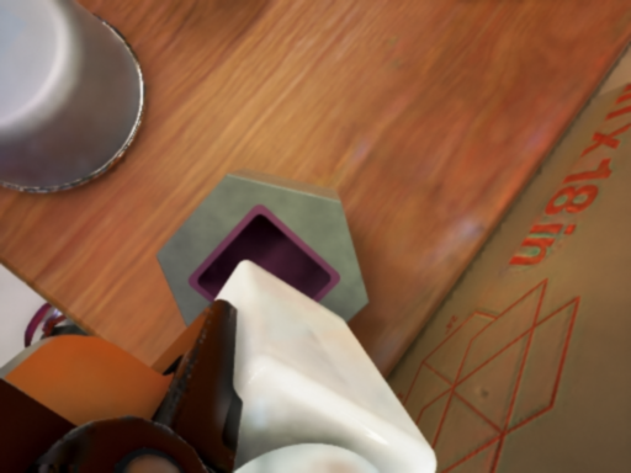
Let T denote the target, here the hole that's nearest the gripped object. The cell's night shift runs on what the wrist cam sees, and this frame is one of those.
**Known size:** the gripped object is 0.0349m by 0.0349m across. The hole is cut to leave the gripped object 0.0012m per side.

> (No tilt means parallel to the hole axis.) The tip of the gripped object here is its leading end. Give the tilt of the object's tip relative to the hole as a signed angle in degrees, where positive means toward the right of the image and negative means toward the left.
-8°
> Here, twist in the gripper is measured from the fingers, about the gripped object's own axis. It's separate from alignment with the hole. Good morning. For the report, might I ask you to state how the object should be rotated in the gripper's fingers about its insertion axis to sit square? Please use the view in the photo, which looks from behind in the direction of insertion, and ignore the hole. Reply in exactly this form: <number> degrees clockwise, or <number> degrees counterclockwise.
10 degrees clockwise
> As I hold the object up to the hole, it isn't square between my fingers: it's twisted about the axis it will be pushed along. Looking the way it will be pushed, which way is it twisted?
Counterclockwise
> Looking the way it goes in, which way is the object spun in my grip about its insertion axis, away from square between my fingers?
Counterclockwise
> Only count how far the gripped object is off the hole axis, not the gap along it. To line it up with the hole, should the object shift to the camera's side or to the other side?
the camera's side
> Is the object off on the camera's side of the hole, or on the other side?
the other side
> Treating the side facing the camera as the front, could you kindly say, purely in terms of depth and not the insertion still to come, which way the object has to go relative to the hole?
Toward the front
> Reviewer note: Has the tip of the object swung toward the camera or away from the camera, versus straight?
The tip has swung 14° away from the camera.
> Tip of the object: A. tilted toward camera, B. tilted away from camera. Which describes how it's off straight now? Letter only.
B
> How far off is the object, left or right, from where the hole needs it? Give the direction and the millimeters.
5.3 mm right
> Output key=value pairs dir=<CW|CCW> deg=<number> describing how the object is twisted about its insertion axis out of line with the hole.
dir=CCW deg=8
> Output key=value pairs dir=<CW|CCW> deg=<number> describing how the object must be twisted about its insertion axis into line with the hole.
dir=CW deg=8
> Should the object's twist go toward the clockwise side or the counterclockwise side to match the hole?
clockwise
